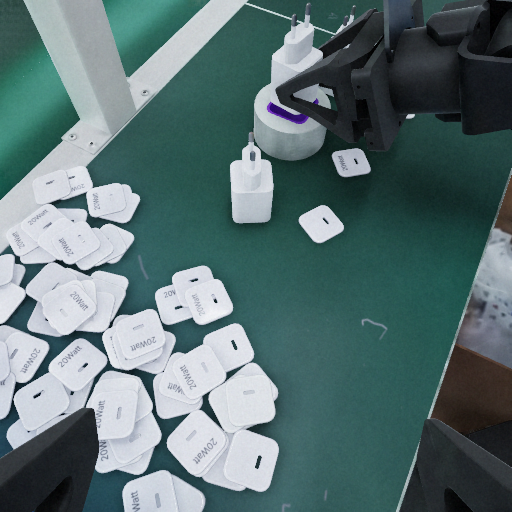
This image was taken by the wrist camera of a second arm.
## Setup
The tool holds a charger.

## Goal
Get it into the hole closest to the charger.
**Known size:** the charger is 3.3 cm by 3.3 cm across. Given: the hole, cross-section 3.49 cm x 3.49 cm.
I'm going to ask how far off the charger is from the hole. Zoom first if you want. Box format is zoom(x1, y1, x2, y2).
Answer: zoom(220, 0, 380, 160)
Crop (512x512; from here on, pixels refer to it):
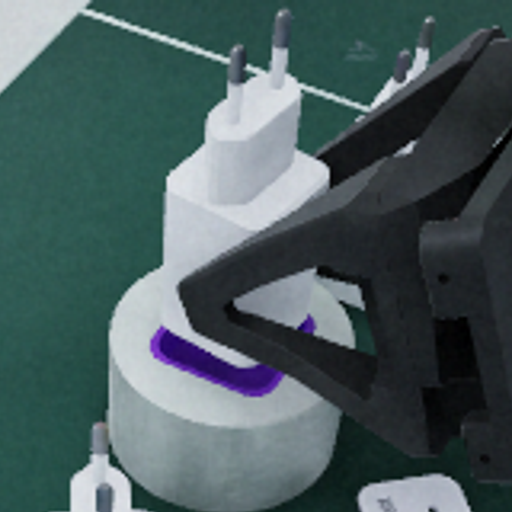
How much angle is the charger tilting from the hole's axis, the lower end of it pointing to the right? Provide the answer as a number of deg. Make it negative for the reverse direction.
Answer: +1.4
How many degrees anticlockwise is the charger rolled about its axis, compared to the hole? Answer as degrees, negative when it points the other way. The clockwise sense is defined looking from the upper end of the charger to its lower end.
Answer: -9.8
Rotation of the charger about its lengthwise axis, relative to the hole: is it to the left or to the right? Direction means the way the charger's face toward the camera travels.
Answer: left
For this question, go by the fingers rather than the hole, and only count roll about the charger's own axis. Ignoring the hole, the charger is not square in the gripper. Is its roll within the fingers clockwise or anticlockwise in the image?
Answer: Clockwise
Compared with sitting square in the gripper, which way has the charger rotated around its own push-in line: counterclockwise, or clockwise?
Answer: It has rotated clockwise, by 9.1 degrees.
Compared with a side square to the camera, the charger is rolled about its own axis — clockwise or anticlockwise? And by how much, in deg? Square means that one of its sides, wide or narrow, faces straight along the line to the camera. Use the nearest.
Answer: clockwise, 32.3 degrees
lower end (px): (235, 317)
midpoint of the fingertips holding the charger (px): (215, 268)
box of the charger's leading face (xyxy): [152, 262, 317, 375]
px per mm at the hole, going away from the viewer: 2.5
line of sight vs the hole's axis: 48.7 degrees
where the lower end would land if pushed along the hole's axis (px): (232, 336)
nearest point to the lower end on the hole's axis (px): (235, 316)
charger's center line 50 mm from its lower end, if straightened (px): (255, 153)
